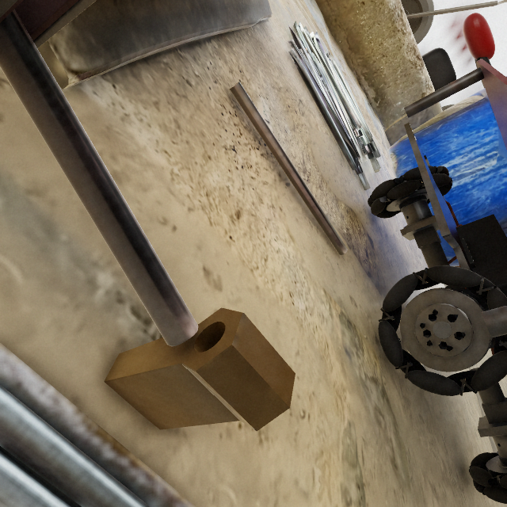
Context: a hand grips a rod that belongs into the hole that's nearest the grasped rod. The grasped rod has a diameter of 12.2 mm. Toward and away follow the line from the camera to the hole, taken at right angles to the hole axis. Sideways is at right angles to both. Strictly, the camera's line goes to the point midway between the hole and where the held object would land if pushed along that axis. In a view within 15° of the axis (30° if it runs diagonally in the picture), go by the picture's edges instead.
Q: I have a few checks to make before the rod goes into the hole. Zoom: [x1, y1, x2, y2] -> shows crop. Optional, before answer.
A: [80, 220, 260, 400]
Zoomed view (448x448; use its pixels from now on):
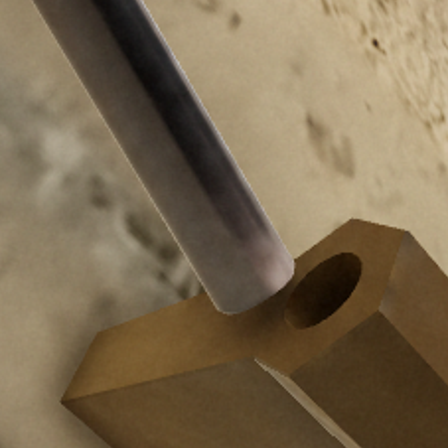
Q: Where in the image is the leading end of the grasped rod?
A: [259, 291]
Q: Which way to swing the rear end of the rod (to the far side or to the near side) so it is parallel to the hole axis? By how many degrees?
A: near side, 11.1°
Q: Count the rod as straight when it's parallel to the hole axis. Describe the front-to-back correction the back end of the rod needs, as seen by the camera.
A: Leaning toward the camera
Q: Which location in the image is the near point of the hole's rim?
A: [340, 306]
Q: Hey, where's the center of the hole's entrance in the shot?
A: [323, 289]
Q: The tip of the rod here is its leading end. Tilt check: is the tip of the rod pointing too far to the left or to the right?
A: left
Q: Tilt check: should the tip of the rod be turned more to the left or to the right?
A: right
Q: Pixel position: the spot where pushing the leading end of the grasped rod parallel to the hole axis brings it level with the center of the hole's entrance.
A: [274, 306]
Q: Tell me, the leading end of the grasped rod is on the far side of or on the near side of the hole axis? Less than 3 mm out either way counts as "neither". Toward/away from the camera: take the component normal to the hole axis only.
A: far side
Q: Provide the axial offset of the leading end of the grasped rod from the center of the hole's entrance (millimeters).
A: 3 mm
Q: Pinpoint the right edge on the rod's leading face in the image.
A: [297, 267]
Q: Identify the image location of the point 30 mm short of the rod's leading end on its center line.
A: [151, 108]
